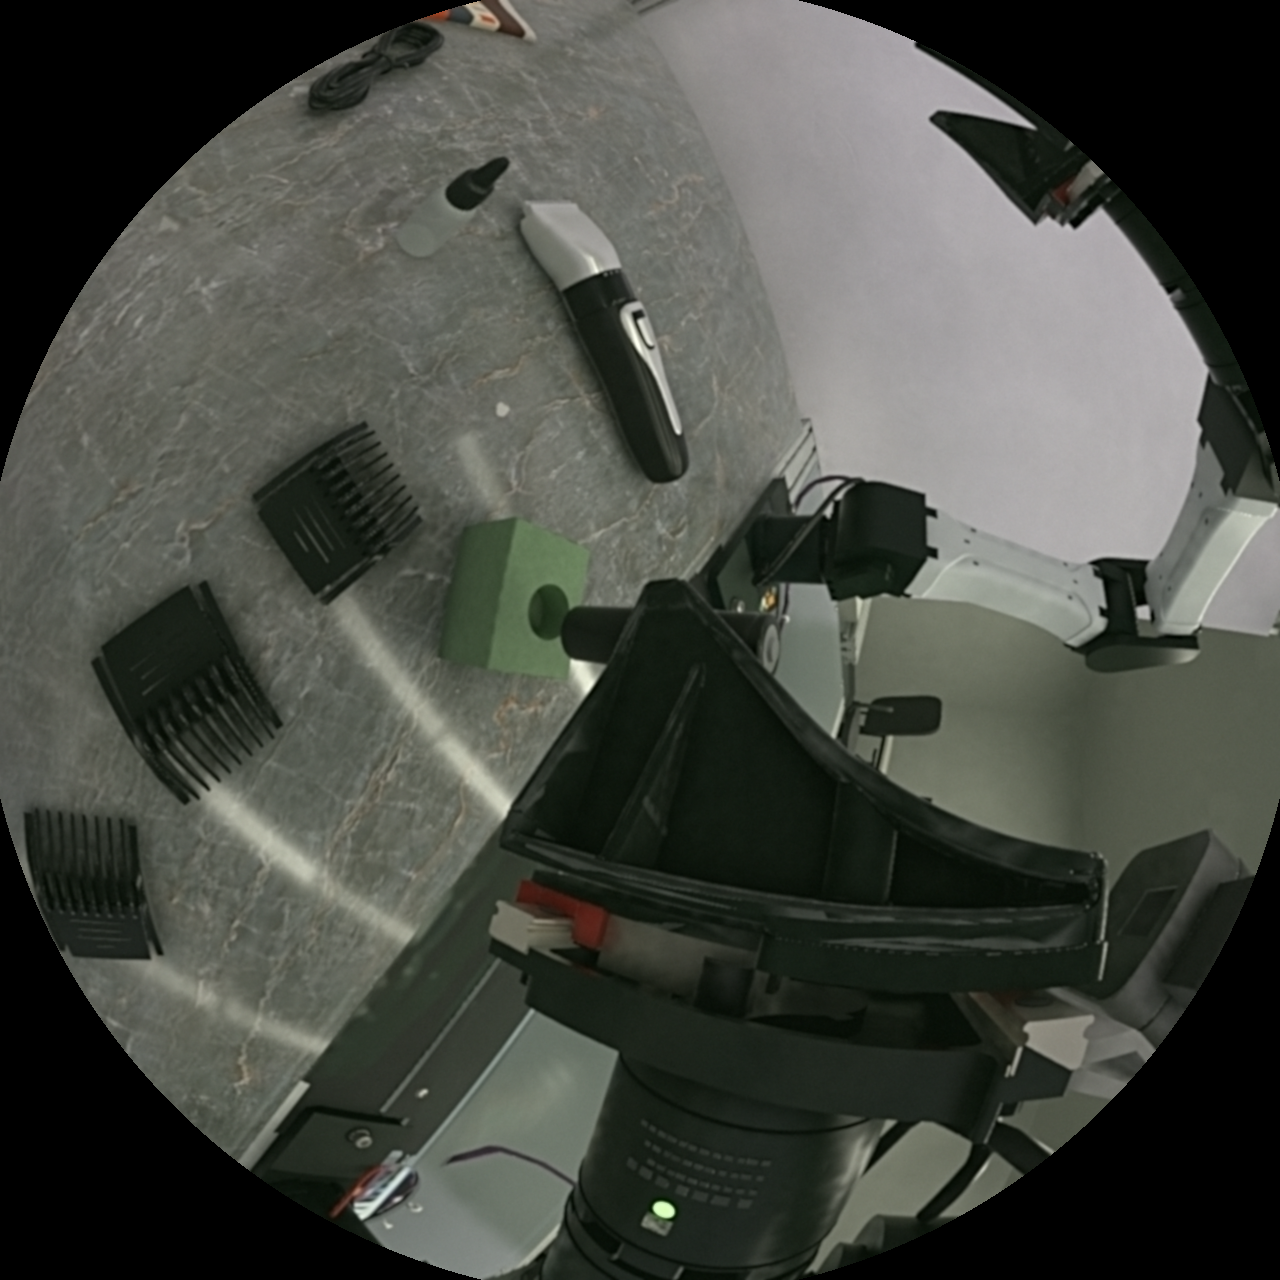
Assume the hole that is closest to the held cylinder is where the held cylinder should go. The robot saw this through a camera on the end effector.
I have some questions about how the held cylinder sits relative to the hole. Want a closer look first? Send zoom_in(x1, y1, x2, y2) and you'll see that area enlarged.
zoom_in(440, 550, 660, 770)
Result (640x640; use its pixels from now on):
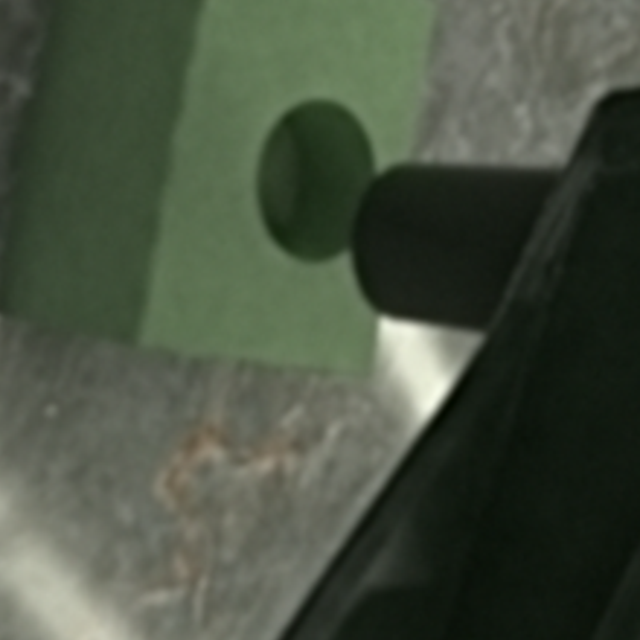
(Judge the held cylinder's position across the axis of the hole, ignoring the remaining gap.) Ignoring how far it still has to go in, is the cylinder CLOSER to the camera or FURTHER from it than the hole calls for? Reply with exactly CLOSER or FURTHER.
CLOSER
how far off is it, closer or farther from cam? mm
closer, 6.0 mm
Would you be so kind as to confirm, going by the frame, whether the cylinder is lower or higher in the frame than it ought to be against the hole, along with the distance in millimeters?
Lower, 6.4 mm
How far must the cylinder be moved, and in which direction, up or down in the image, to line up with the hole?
6.4 mm up
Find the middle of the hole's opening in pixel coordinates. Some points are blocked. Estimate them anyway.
(318, 181)
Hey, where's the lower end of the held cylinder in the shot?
(401, 241)
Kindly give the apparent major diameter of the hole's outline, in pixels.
166
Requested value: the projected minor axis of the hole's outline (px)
121
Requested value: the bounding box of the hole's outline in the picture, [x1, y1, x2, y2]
[255, 98, 376, 264]
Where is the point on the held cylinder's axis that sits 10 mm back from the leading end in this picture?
(470, 247)
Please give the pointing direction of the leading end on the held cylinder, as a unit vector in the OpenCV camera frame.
[-0.82, -0.07, 0.56]
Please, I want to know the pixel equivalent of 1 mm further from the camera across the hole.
5.8
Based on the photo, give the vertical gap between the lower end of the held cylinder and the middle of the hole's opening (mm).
20.9
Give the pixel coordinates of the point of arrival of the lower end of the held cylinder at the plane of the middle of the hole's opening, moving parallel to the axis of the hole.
(279, 229)
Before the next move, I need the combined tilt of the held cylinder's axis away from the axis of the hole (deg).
1
